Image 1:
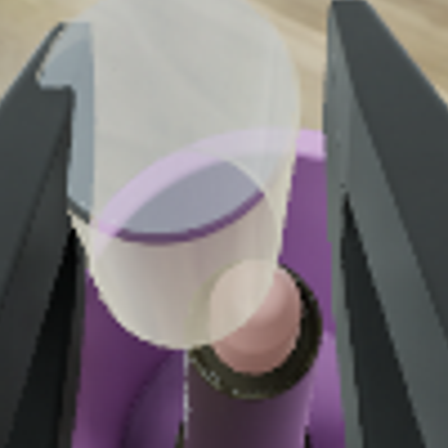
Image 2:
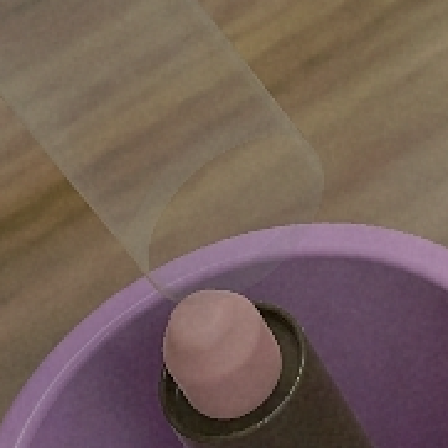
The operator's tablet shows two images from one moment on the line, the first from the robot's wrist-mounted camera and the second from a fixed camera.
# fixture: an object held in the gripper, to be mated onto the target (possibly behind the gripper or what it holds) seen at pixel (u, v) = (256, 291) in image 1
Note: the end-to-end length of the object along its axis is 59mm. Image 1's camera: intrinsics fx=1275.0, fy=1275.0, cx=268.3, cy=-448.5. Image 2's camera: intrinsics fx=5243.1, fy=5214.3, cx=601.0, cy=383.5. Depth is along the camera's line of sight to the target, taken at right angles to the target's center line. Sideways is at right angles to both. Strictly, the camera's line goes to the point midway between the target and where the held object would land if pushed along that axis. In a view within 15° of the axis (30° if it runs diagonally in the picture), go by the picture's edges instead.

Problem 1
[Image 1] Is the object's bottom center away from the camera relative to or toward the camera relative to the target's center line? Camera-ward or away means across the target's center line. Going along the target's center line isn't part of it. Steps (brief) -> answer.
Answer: Image 1: bottom at [186, 246], target at [256, 291]
Image 2: bottom at [235, 219], target at [197, 315]
Let g be the gap along the axis, d the offset away from image 1's camera, and s the offset to the right in image 1
s ≈ -8.1 mm
In image 1 it looks 3.2 mm out along the axis: 0.36 g + 0.93 d + 0.06 s = 3.2
In image 2 it looks 5.6 mm out along the axis: 0.63 g - 0.71 d - 0.31 s = 5.6
Solving: g = 6.5 mm, d = 1.4 mm
So: away
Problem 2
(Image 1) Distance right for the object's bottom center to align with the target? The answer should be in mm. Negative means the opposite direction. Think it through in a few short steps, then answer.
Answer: Bottom at [186, 246], target at [256, 291]
Gap along the axis ≈ 6.6 mm
Pushed straight on, it lands at [185, 271]
Its miss has a component of 72.1 px left
Scale that way ≈ 8.89 px/mm
Offset = 72.1 / 8.89 = 8.1 mm
So: 8.1
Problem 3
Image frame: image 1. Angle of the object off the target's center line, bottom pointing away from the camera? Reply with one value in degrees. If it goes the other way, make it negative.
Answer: 13
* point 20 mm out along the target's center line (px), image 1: [266, 211]
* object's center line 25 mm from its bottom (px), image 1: [183, 197]
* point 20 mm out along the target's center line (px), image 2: [120, 200]
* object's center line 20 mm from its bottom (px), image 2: [127, 86]
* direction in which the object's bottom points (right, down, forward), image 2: [0.45, 0.59, 0.67]
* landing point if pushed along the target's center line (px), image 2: [259, 256]
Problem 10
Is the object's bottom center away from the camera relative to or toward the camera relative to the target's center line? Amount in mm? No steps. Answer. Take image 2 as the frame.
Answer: 2.0 mm away
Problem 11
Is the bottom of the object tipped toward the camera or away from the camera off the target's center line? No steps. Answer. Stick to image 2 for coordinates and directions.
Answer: toward
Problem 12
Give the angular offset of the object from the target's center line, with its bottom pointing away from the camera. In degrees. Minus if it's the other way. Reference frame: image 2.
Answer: -12
